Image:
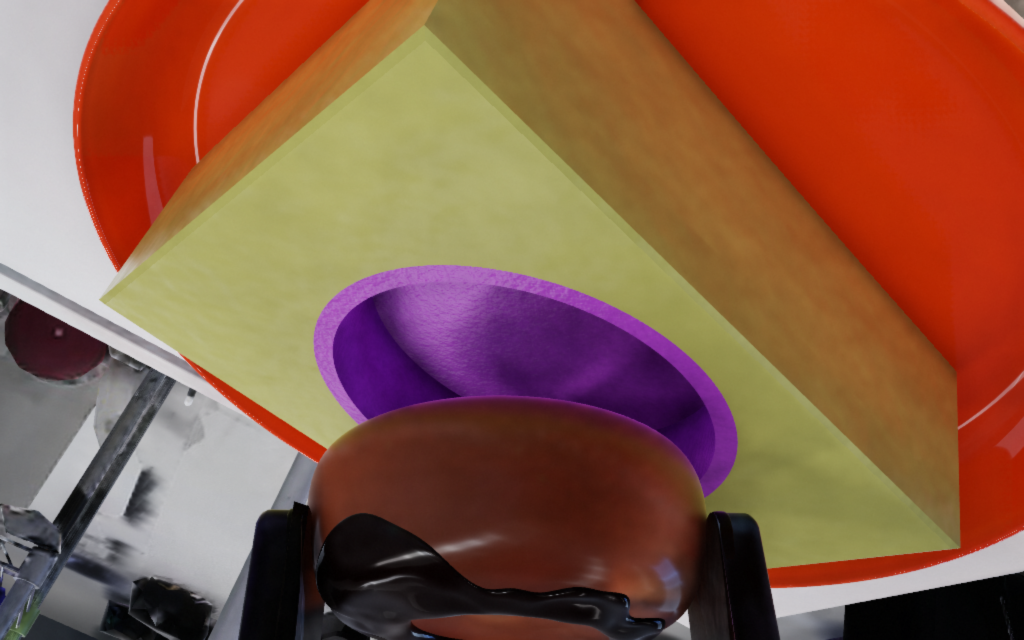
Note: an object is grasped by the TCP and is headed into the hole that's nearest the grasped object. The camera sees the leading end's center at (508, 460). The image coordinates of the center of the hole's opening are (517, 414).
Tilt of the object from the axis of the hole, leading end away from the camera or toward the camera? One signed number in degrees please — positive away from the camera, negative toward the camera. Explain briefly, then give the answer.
If it were straight, the object would be seen about 63° from end-on
It's seen about 69° from end-on
Its back end leans 69 - 63 = 6° away from the camera, so its leading end points toward the camera
So: -6
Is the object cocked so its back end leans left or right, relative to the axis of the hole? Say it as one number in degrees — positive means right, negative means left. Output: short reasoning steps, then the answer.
Leading end at (508, 460)
20 mm back along its center line: (505, 585)
If it were straight, that would be at (471, 575)
The difference has a component of 35.3 px right
At about 6.67 px/mm, that's 35.3 / 6.67 = 5.3 mm
Its back end leans asin(5.3 / 20) = 15° that way, so its leading end points left
So: 15
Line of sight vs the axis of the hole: 60 degrees
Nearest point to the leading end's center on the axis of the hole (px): (505, 451)
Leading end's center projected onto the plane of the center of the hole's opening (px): (519, 423)
